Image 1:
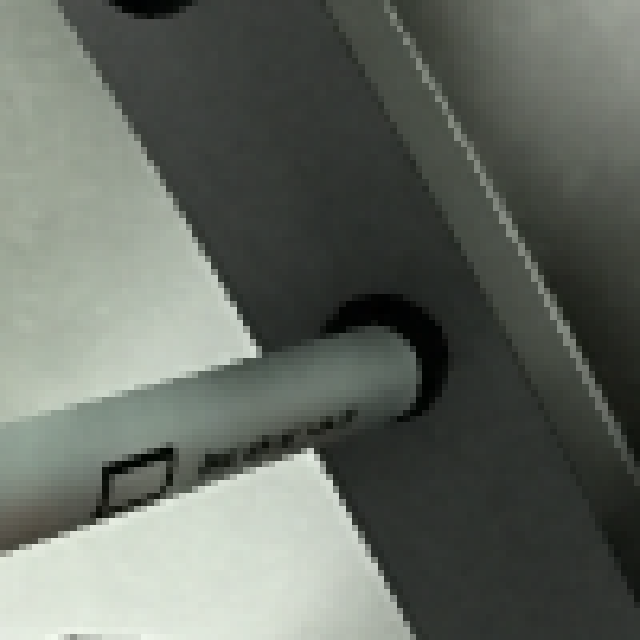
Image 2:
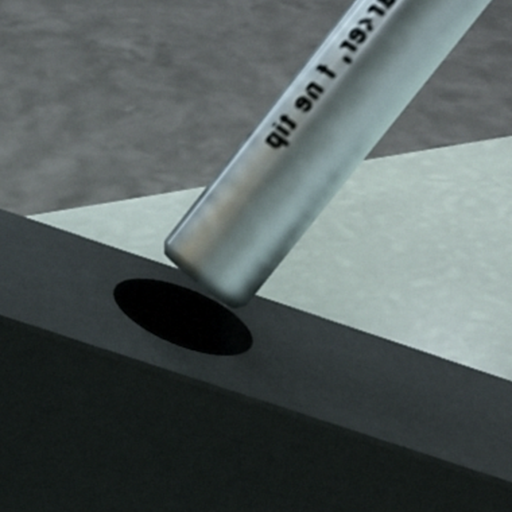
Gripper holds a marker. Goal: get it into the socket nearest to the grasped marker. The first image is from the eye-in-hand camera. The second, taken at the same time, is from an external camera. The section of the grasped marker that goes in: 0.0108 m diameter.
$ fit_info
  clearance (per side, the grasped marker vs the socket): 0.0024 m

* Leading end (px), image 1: (381, 372)
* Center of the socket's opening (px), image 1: (382, 360)
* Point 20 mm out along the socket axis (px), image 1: (354, 428)
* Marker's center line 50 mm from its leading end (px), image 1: (114, 456)
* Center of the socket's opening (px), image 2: (183, 315)
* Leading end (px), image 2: (198, 281)
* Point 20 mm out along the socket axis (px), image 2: (255, 142)
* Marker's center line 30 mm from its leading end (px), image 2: (386, 44)
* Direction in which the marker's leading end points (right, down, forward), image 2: [-0.61, 0.77, 0.18]
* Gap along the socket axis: 0.4 cm
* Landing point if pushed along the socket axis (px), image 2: (183, 318)
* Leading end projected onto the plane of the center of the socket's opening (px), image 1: (387, 357)
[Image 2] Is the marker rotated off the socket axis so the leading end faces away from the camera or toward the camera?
Toward
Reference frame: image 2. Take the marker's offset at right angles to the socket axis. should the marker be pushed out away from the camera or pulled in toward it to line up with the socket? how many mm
pushed out away from the camera, 1 mm
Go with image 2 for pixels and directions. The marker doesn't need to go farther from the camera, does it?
Yes, it does.
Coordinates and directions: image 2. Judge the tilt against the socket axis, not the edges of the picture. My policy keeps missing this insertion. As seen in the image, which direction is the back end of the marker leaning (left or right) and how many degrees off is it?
Right, 16 degrees
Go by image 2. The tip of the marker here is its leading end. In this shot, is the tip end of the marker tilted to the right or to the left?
It's tilted to the left.
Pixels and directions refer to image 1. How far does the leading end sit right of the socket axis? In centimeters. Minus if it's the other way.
0.0
